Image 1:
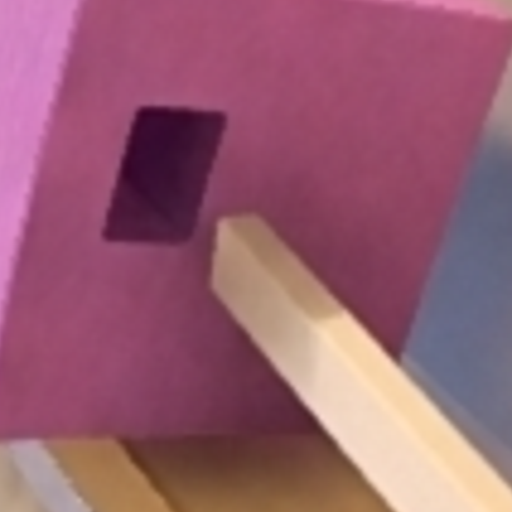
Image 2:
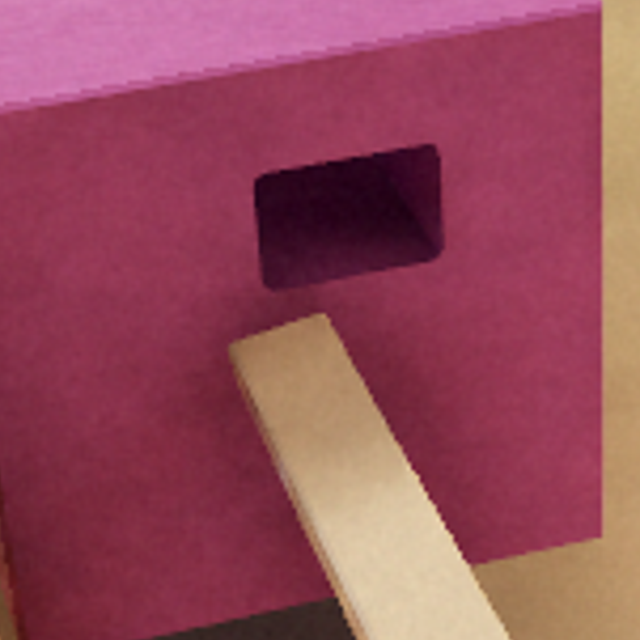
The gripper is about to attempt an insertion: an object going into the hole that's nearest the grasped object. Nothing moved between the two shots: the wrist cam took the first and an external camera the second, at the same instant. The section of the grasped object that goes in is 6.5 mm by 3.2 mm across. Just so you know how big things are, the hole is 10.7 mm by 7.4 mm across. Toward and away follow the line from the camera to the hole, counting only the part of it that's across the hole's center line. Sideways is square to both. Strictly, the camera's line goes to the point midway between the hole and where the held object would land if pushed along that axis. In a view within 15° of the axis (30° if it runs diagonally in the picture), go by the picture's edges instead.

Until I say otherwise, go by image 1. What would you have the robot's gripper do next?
Swing the object's tail end 3° farther from the camera, pivoting on its leading end. Twist it 9° clockwise, as seen from its tail end. Move the object 8.2 mm closer to the camera. Then push it straight in.
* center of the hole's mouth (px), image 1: [163, 176]
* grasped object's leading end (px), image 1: [234, 251]
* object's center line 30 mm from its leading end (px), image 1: [406, 431]
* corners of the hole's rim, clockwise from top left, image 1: [136, 104], [229, 111], [189, 245], [99, 242]
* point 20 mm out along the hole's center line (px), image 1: [277, 287]
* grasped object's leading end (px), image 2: [281, 351]
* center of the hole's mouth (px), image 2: [350, 218]
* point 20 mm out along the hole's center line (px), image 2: [463, 397]
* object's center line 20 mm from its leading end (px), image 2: [390, 528]
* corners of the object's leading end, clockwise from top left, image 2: [224, 345], [324, 309], [337, 356], [239, 392]
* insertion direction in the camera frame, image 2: [-0.30, -0.54, 0.78]
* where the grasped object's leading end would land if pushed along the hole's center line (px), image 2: [273, 335]
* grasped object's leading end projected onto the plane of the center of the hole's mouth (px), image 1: [224, 241]
